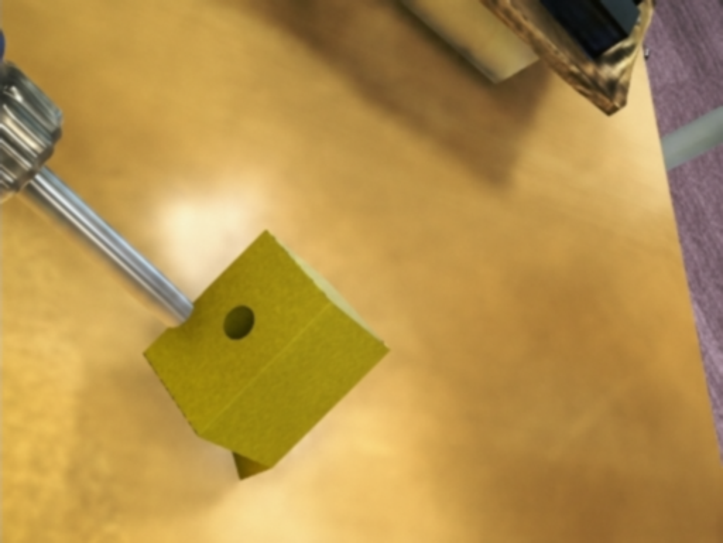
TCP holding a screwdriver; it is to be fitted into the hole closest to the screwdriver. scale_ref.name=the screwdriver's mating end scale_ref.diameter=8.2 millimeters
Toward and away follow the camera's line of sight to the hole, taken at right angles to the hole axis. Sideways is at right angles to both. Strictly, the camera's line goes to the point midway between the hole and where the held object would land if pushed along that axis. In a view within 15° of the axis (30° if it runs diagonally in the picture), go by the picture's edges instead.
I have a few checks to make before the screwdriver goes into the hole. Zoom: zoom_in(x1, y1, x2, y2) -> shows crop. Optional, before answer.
zoom_in(80, 200, 310, 430)
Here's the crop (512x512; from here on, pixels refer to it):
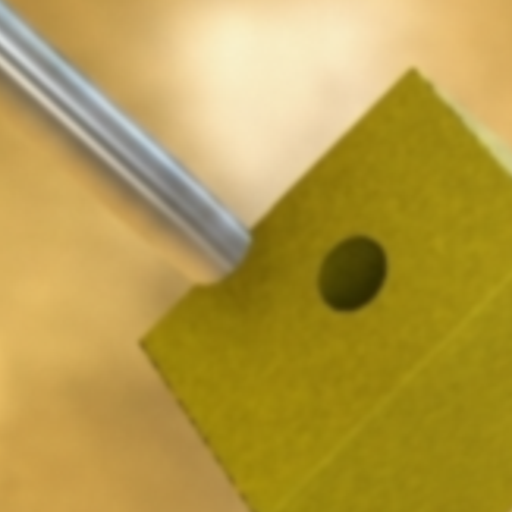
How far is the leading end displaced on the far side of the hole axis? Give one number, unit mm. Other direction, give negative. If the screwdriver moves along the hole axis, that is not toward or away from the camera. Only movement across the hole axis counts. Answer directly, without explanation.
-4.9
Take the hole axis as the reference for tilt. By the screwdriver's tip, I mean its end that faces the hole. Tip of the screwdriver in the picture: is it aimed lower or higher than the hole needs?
lower
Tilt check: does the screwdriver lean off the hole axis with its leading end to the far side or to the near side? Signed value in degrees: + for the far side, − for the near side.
-11
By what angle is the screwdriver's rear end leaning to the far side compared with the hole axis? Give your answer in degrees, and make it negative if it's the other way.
+11
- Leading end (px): (219, 253)
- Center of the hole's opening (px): (352, 273)
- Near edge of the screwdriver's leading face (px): (239, 265)
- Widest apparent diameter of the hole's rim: 80 px
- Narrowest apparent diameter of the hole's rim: 63 px
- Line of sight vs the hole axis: 39 deg
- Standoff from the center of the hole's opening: 25.5 mm
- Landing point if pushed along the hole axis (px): (354, 334)
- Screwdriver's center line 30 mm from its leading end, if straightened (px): (20, 133)
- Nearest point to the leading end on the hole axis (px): (219, 187)
